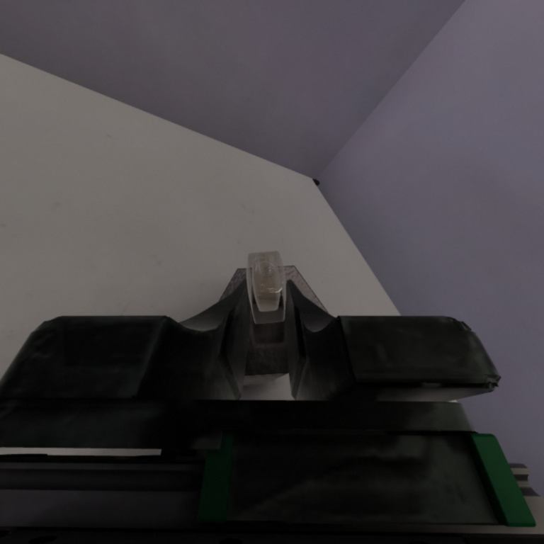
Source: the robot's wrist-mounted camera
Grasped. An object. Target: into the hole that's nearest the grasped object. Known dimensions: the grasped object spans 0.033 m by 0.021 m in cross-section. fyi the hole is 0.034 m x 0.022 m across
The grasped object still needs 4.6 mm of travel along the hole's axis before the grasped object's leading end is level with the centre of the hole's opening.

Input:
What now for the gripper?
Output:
Swing the object's rear end 15° down in the image, pivoting on its leading end. Twist it 2° clockwise, as seen from its rear end. Shift the object 1 mm right and 11 mm down in the image. Then guide it straight in.
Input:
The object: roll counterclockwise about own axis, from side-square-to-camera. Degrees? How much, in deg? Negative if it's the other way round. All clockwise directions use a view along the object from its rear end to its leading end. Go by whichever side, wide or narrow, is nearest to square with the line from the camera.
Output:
1
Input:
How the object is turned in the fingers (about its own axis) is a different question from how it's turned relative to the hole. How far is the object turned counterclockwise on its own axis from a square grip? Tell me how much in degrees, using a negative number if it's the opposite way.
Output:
6
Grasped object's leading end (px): (267, 300)
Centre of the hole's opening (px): (268, 316)
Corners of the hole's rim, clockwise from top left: (251, 292), (283, 291), (286, 342), (253, 344)
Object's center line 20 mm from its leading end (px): (266, 285)
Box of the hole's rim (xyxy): [251, 291, 286, 344]
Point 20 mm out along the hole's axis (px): (268, 312)
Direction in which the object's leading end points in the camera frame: [0.02, 0.54, 0.84]
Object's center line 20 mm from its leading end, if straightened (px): (267, 293)
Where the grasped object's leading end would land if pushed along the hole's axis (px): (267, 301)
